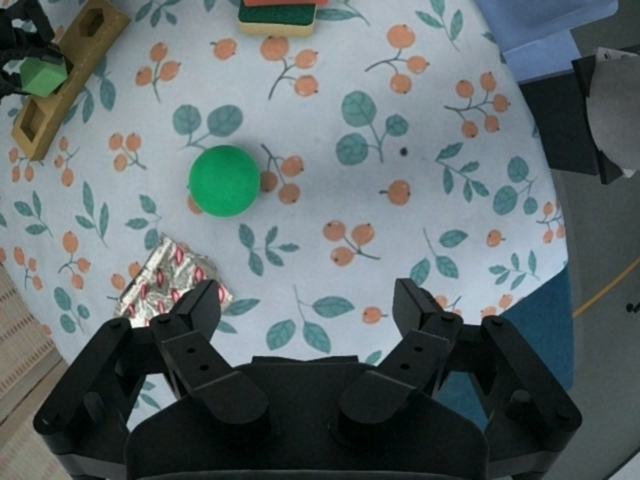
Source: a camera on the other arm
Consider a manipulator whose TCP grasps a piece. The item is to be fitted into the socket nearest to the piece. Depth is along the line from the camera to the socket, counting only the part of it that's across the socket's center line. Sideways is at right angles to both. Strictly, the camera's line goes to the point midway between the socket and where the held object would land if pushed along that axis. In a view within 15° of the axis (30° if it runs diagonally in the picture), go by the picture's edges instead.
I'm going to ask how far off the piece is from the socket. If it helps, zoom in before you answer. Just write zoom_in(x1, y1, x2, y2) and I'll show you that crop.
zoom_in(0, 20, 110, 130)
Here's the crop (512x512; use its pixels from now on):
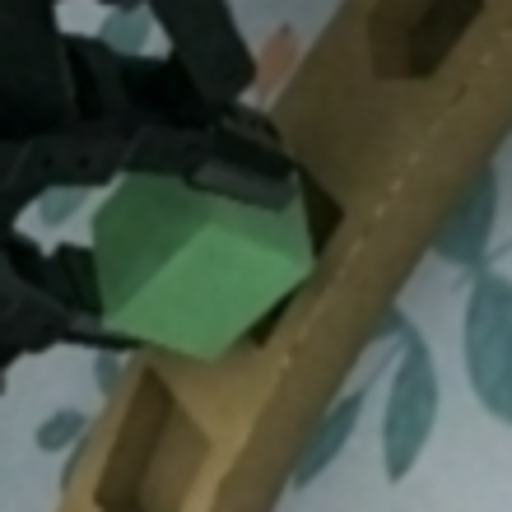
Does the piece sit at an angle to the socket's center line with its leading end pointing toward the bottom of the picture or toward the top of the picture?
down
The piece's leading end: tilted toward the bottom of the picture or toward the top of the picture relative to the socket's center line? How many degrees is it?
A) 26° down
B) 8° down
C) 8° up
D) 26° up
B
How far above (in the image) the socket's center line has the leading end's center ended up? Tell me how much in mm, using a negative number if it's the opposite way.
-4.2
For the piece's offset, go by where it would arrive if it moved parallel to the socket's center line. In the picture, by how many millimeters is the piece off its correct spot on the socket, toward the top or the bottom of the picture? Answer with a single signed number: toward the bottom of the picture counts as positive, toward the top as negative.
+4.2 mm
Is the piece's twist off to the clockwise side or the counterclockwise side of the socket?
clockwise
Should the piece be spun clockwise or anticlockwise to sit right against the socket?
anticlockwise
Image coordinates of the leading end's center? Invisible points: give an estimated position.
(252,257)
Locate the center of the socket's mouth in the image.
(267,242)
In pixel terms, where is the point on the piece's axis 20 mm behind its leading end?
(198,234)
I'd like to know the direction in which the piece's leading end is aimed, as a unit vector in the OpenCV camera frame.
[-0.05, -0.14, 0.99]
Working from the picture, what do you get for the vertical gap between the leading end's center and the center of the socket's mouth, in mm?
4.7
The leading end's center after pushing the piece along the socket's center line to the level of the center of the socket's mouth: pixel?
(264,260)
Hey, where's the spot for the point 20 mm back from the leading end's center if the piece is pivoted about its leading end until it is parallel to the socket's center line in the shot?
(195,245)
